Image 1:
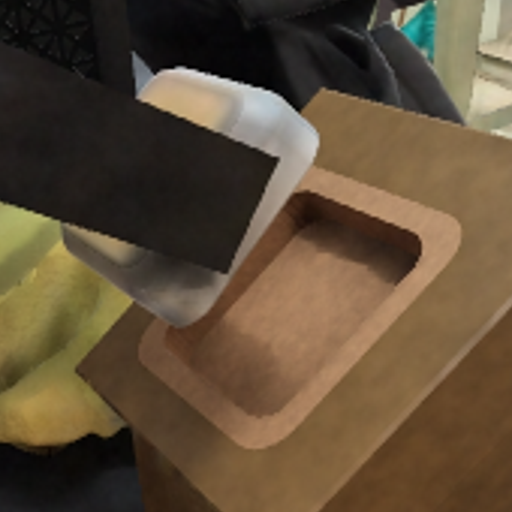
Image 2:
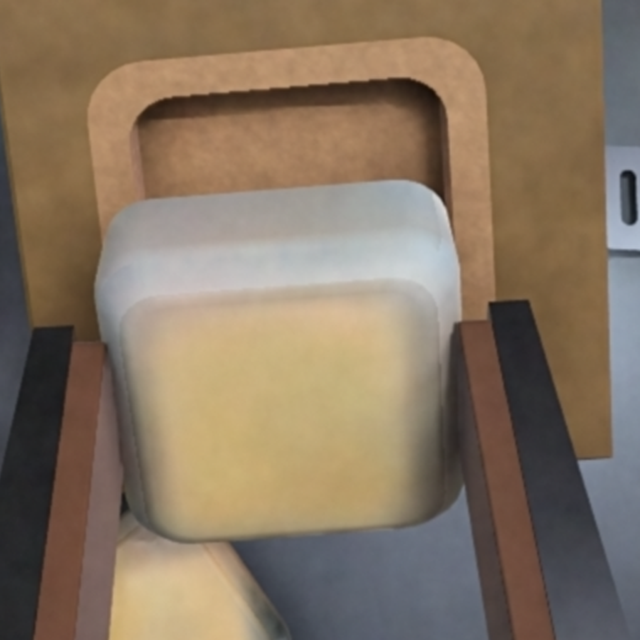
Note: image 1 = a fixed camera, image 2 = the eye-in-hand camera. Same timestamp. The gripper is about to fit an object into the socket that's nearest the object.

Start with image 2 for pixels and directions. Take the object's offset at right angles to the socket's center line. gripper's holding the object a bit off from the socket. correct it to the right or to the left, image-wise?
to the right
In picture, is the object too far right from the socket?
No
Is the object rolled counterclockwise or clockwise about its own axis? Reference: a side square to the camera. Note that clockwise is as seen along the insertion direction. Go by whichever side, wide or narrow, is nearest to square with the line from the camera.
counterclockwise
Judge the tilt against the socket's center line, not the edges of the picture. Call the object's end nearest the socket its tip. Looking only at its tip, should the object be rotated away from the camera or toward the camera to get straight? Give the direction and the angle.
Away from the camera, 8°
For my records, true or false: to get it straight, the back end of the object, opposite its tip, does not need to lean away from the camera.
True
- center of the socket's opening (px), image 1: [281, 296]
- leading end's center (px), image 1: [203, 211]
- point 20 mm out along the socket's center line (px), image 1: [214, 221]
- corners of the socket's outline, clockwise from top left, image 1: [294, 183], [437, 242], [264, 429], [154, 341]
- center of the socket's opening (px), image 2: [297, 236]
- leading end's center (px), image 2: [285, 328]
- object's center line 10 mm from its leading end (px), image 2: [286, 394]
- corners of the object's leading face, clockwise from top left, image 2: [99, 196], [444, 171], [455, 448], [140, 469]
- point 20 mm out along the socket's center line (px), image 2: [300, 319]
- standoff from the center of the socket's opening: 21.8 mm
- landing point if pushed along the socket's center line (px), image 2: [283, 236]
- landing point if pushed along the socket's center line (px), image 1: [276, 293]
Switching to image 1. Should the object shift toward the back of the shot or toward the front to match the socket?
Toward the front
